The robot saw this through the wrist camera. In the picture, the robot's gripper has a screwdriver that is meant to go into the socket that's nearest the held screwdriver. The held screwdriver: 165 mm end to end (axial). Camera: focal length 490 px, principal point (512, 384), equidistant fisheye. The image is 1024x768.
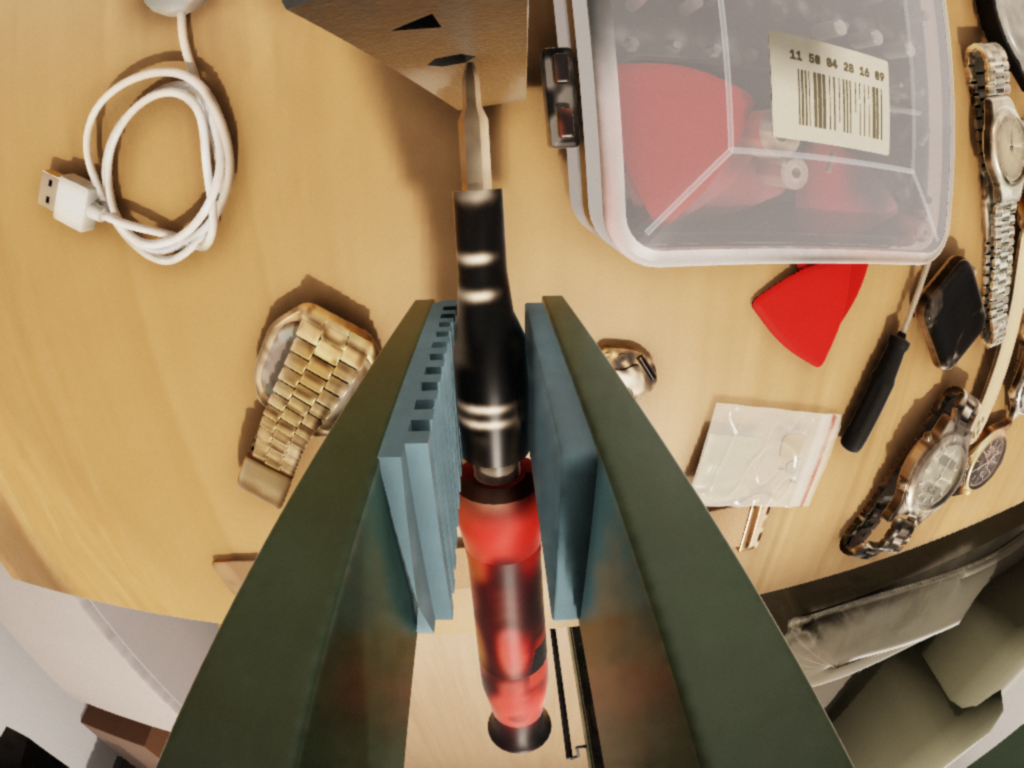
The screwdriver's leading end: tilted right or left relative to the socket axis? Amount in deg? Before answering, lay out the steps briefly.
Leading end at (469, 62)
50 mm back along its center line: (491, 394)
If it were straight, that would be at (518, 387)
The difference has a component of 28.2 px left
At about 6.27 px/mm, that's 28.2 / 6.27 = 4.5 mm
Its rear end leans asin(4.5 / 50) = 5° that way, so its leading end points right
So: Right, 5 deg

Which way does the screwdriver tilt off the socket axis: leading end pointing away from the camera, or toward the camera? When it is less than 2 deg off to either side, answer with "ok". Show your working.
If it were straight, the screwdriver would be seen about 78° from end-on
It's seen about 77° from end-on
Its rear end leans 78 - 77 = 1° toward the camera, so its leading end points away from the camera
So: ok

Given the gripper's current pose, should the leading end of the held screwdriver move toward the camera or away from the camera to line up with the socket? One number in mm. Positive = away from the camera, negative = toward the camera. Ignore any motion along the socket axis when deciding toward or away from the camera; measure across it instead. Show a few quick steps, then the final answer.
Leading end at (469, 62), socket at (451, 60)
Gap along the axis ≈ 0.3 mm
Pushed straight in, it lands at (469, 61)
Its miss has a component of 3.3 px away from the camera
Scale that way ≈ 1.45 px/mm
Offset = 3.3 / 1.45 = 2.3 mm
So: -2.3
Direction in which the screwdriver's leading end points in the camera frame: [-0.05, -0.91, -0.42]
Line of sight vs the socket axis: 78 deg
